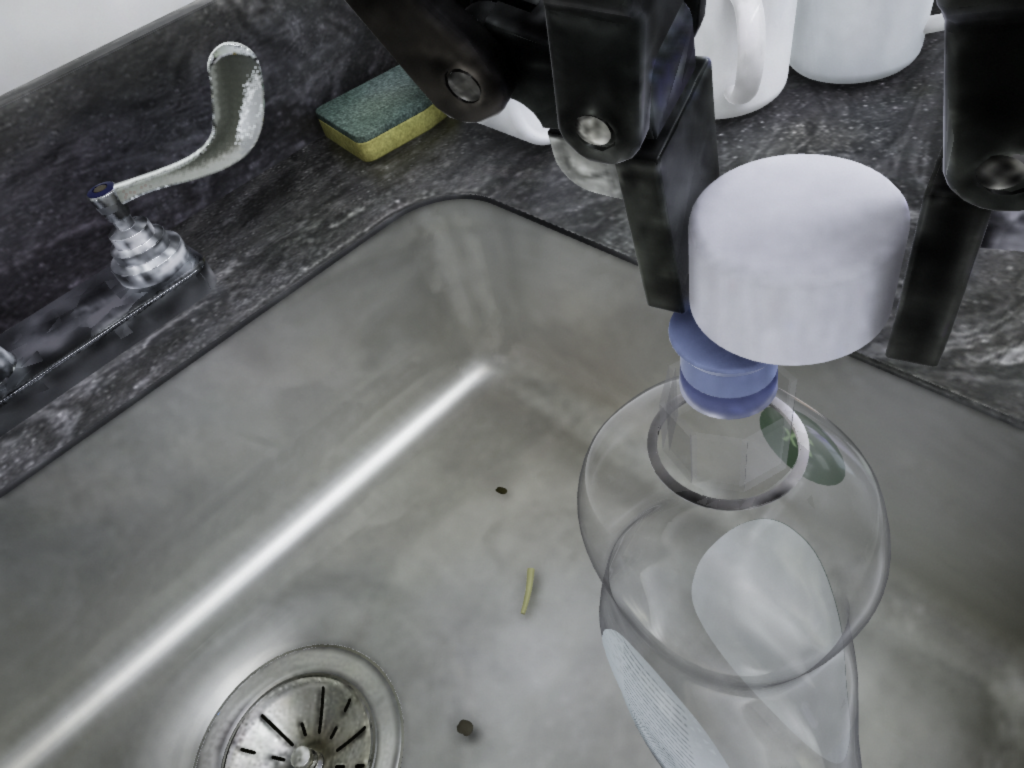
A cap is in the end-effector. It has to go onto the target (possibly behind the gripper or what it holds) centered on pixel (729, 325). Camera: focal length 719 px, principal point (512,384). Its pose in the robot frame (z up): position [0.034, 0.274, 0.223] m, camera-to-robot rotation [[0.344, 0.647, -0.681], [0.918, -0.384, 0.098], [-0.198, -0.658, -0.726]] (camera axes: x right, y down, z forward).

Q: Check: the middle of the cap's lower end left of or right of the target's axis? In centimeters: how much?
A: 0.89 cm right
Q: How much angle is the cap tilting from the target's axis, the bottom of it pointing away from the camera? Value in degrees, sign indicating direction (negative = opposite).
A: 1
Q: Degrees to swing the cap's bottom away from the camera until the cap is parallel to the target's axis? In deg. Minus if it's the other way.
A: -1
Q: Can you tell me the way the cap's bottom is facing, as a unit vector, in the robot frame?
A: [-0.01, 0.02, -1.00]
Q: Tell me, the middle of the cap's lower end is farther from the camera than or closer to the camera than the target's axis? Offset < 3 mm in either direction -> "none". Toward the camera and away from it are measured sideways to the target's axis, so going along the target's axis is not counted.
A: farther
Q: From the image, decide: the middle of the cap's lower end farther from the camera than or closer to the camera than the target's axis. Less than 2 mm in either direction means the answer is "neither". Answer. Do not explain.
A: farther
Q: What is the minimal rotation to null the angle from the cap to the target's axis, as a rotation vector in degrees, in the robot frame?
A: [-1, -1, 0]
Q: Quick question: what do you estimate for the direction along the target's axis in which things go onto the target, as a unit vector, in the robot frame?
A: [0.00, 0.00, -1.00]
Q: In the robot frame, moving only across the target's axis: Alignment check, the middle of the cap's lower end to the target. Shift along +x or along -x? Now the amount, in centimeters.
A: 0.17 cm -x
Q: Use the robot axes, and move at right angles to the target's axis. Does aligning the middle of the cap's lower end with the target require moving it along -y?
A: yes
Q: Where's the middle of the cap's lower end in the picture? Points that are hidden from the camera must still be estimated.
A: (786,295)
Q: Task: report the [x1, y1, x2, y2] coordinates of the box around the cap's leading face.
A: [689, 235, 892, 366]
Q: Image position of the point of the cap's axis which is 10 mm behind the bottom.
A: (791,249)
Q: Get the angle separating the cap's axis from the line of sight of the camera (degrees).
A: 47
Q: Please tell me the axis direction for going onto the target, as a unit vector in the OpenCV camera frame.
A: [0.20, 0.66, 0.73]
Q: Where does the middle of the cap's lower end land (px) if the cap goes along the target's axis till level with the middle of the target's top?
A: (785,309)
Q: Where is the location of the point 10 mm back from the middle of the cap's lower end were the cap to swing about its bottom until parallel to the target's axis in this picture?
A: (791,248)
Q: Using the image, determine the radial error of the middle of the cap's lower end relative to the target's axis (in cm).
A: 0.99
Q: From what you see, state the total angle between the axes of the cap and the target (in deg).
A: 1
